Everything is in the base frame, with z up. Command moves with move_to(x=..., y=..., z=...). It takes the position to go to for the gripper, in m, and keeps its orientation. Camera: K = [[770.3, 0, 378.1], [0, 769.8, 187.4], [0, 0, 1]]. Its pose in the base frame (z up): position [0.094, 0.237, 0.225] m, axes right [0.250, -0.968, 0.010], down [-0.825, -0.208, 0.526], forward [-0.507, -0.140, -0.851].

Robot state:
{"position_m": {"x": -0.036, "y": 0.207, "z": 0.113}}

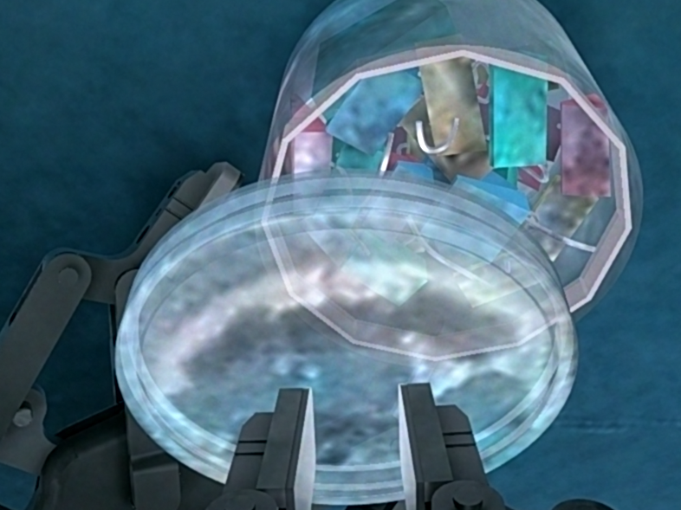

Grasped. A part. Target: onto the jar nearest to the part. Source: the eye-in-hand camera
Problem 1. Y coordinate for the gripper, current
0.207 m
